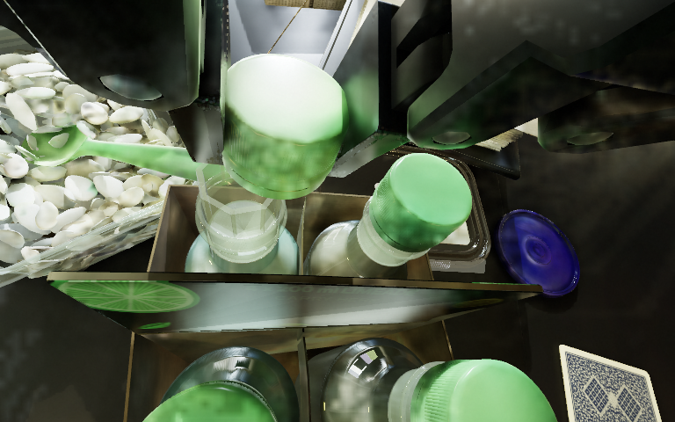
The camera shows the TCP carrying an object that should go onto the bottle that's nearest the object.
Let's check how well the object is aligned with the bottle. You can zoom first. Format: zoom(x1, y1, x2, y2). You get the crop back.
zoom(160, 40, 380, 260)
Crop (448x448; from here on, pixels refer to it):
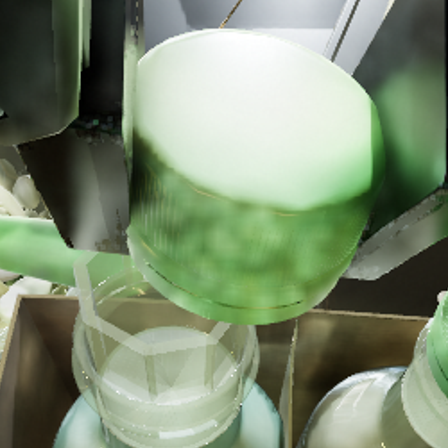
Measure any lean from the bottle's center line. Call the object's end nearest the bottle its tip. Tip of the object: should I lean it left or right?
Right.
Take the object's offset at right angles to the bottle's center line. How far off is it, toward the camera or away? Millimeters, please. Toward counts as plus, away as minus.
-2.6 mm
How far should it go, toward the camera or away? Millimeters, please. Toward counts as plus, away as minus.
+2.6 mm
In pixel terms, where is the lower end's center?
(239, 233)
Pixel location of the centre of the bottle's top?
(164, 280)
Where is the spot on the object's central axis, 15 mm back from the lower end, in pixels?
(260, 134)
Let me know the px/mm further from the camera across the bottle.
7.0
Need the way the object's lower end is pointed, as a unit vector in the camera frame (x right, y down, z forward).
[-0.30, 0.49, 0.82]
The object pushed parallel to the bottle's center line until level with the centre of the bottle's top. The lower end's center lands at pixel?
(236, 266)
